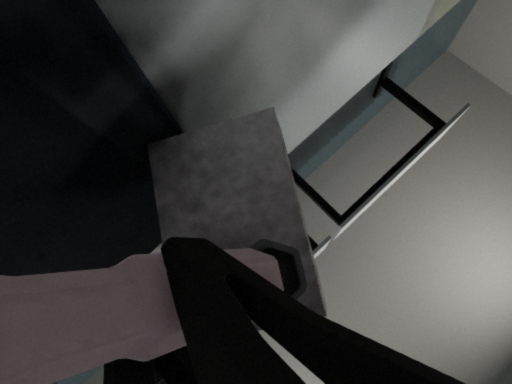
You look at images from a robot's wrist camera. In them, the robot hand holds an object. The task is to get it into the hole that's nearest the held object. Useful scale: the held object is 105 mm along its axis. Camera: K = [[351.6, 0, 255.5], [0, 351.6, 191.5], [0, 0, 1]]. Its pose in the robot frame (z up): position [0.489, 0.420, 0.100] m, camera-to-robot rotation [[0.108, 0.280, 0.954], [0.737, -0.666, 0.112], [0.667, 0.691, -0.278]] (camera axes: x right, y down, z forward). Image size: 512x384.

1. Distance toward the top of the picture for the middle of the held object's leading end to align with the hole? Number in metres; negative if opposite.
0.001
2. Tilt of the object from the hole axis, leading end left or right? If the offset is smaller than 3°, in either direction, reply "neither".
Right
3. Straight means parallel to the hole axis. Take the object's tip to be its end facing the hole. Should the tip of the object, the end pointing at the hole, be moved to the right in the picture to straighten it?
No
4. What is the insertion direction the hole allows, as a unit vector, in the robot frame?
[0.99, 0.12, 0.00]
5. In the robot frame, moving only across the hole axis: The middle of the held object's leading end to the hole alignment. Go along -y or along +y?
+y
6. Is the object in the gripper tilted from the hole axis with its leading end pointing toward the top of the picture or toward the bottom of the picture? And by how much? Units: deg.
4.0° up
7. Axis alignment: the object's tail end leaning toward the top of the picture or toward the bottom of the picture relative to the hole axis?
Down
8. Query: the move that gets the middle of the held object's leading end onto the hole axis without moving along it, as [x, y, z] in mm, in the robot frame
[-0.1, 0.7, -0.2]
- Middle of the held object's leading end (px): [256, 280]
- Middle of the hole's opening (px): [269, 276]
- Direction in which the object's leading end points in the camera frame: [0.48, 0.11, 0.87]
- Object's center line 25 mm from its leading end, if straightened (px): [239, 283]
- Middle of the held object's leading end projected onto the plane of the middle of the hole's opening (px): [268, 277]
